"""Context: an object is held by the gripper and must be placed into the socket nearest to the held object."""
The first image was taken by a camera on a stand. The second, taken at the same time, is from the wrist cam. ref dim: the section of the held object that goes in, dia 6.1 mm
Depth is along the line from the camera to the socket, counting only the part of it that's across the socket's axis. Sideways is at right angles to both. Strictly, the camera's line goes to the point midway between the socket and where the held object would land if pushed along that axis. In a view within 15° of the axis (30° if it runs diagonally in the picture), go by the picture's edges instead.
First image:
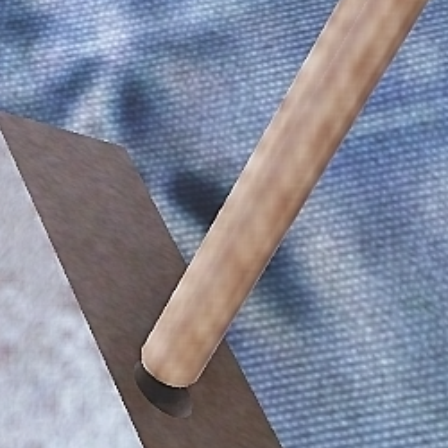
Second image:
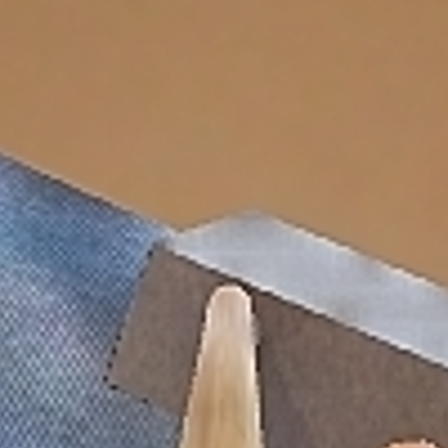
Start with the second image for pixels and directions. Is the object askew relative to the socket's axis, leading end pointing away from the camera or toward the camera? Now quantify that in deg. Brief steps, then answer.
Leading end at [229, 306]
50 mm back along its center line: [227, 359]
If it were straight, that would be at [124, 356]
The difference has a component of 88.8 px toward the camera
At about 8.51 px/mm, that's 88.8 / 8.51 = 10.4 mm
Its rear end leans asin(10.4 / 50) = 12° that way, so its leading end points away from the camera
So: 12 deg away

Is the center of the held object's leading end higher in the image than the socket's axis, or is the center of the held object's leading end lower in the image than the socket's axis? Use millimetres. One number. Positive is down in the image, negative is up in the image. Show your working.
Leading end at [229, 306], socket at [236, 330]
Gap along the axis ≈ 3.2 mm
Pushed straight in, it lands at [235, 303]
Its miss has a component of 24.8 px up in the image
Scale that way ≈ 7.53 px/mm
Offset = 24.8 / 7.53 = 3.3 mm
So: -3.3

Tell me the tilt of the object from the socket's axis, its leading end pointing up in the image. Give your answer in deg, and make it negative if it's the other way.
6

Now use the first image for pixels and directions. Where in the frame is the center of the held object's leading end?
[163, 374]

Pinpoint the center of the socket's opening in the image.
[163, 388]

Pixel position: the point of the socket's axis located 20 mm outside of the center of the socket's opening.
[301, 252]

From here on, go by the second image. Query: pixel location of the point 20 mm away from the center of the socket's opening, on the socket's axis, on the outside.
[199, 350]

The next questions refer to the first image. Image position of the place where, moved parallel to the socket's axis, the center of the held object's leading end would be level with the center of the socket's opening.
[142, 395]
